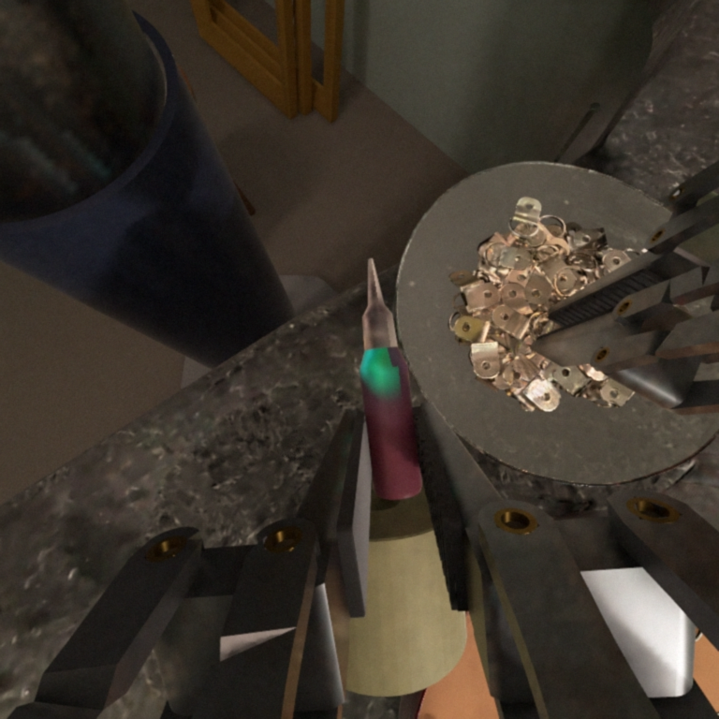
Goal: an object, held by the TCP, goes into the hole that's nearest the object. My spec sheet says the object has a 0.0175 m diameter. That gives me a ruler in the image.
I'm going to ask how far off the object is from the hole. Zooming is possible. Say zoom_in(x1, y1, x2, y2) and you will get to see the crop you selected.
zoom_in(170, 329, 560, 719)
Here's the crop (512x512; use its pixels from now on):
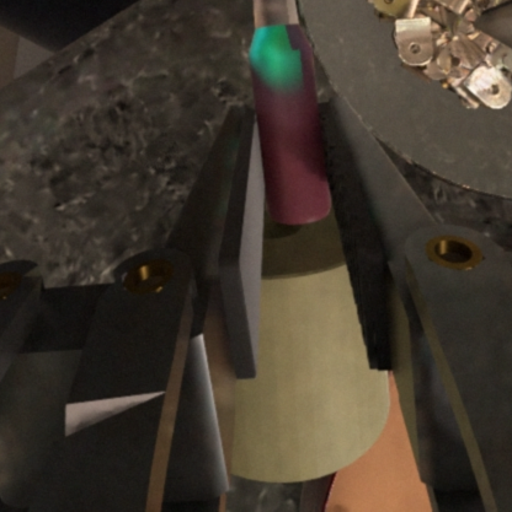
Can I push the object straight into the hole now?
Not yet. Tilt the object's rear end 3° right, pivoting on its leading end. Move the object 8.6 mm left and 22.9 mm away from the camera. Then push it straight in.
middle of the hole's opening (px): (270, 226)
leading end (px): (299, 213)
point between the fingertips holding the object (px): (290, 142)
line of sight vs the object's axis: 71°
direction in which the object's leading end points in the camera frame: [0.12, 0.99, -0.04]
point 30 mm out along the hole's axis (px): (264, 132)
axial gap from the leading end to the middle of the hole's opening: 11.9 mm
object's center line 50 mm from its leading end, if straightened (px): (287, 29)
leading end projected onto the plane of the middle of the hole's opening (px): (302, 257)
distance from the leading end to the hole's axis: 24.5 mm
